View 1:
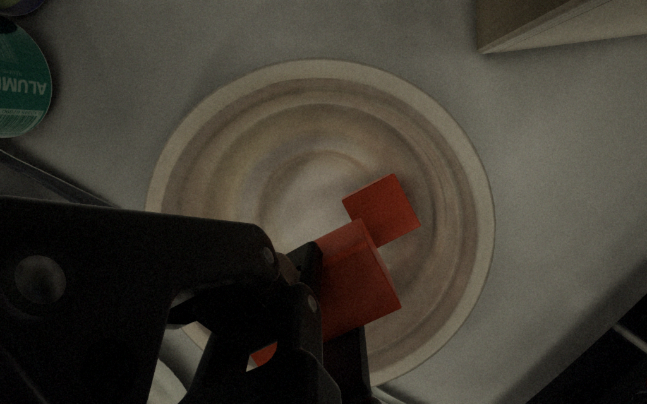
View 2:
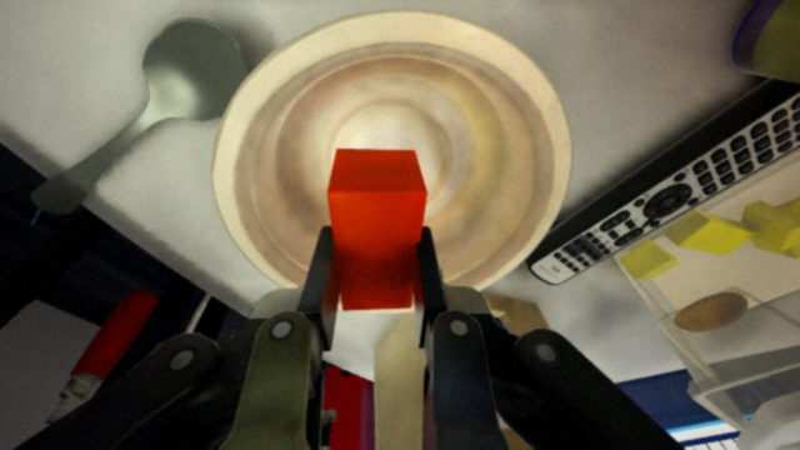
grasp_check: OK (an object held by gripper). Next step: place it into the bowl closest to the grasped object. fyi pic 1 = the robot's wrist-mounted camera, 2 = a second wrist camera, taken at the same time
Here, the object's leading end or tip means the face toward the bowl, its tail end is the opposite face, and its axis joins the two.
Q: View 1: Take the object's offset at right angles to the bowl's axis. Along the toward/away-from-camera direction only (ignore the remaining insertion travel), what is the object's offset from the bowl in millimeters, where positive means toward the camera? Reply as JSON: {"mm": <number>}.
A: {"mm": -14}
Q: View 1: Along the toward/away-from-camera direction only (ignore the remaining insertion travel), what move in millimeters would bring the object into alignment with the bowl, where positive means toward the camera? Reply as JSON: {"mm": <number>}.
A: {"mm": 14}
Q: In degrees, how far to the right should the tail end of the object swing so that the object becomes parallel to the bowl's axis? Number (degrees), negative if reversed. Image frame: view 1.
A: 0
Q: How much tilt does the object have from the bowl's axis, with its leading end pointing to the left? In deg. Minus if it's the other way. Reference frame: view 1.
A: 0
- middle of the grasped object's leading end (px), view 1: (315, 274)
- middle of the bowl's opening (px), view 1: (316, 244)
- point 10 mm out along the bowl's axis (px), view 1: (315, 252)
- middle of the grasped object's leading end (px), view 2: (376, 212)
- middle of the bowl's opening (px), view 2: (401, 221)
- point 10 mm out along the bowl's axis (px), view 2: (403, 236)
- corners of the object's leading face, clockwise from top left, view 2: (336, 147), (415, 149), (404, 259), (346, 260)
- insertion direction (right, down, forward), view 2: [-0.10, -0.65, 0.76]
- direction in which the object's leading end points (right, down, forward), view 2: [-0.09, -0.64, 0.77]
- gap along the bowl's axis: 2 mm
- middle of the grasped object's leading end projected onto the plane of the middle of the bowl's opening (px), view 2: (376, 210)
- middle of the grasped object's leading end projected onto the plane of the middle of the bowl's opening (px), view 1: (315, 272)
